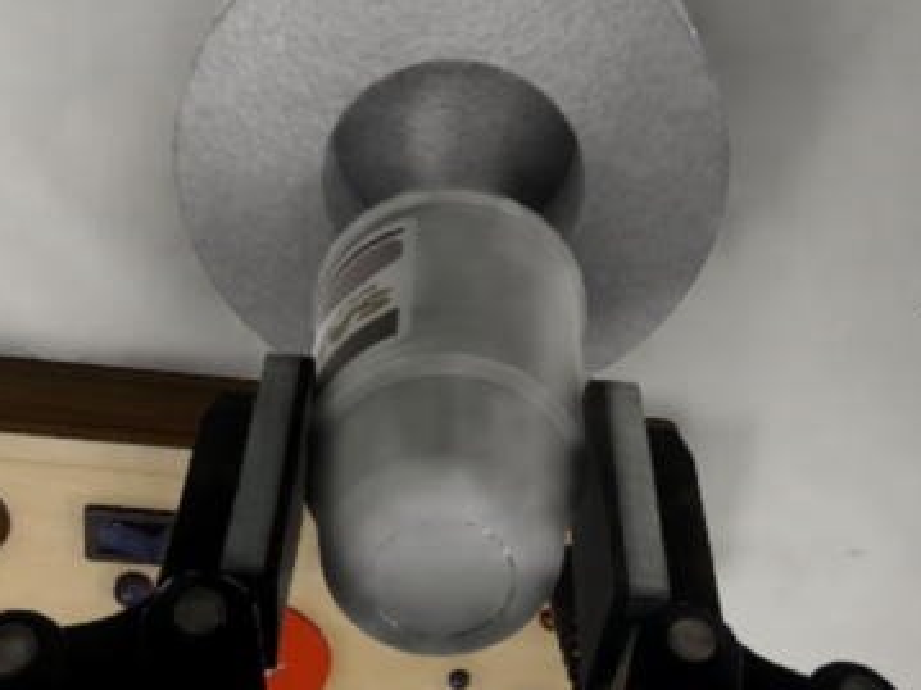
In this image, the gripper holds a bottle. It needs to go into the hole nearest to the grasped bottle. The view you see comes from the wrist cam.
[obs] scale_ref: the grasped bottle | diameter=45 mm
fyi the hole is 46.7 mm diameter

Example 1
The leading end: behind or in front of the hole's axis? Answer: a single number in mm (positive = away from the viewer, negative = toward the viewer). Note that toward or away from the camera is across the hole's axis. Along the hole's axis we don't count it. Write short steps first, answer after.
Leading end at [450, 311], hole at [453, 184]
Gap along the axis ≈ 23.6 mm
Pushed straight in, it lands at [452, 244]
Its miss has a component of 59.2 px away from the viewer
Scale that way ≈ 4.95 px/mm
Offset = 59.2 / 4.95 = 12.0 mm
Answer: 12.0
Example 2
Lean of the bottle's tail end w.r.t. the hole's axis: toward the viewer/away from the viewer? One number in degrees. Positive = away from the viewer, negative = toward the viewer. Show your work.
Leading end at [450, 311]
50 mm back along its center line: [449, 482]
If it were straight, that would be at [444, 508]
The difference has a component of 24.8 px toward the viewer
At about 5.95 px/mm, that's 24.8 / 5.95 = 4.2 mm
Its tail end leans asin(4.2 / 50) = 5° that way, so its leading end points away from the viewer
Answer: -5
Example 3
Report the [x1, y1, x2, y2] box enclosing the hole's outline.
[321, 59, 584, 297]
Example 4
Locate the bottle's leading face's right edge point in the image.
[585, 314]
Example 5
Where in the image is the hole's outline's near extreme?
[457, 59]
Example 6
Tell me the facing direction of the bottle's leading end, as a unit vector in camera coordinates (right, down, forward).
[-0.05, -0.42, 0.90]
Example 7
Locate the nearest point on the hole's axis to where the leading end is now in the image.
[451, 248]
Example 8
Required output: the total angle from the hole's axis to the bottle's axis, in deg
5
